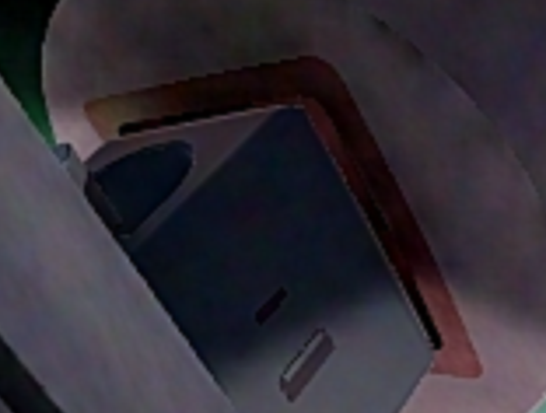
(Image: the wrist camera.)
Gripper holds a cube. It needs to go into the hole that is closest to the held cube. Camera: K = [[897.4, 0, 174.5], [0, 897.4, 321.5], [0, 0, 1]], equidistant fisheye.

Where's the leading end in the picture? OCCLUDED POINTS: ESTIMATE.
(272, 236)

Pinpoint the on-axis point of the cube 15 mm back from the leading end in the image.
(226, 287)

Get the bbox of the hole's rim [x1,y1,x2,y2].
[111, 93, 449, 353]

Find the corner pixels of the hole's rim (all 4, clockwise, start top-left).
(111, 125), (317, 93), (449, 353), (244, 326)

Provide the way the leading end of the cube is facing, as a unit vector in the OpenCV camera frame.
[0.61, -0.67, 0.41]

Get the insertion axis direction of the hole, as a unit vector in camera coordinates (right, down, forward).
[0.61, -0.69, 0.40]

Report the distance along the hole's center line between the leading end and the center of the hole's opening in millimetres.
2.4 mm

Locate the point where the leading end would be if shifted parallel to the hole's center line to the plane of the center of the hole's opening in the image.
(279, 228)

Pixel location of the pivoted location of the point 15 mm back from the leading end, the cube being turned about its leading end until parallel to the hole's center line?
(226, 289)

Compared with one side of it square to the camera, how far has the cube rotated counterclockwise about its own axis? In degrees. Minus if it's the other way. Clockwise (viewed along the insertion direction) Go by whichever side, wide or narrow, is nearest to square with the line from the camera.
-30

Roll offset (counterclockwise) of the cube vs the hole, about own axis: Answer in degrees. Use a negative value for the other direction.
+2

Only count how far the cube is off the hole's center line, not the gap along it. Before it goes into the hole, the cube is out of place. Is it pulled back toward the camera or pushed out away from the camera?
Pulled back
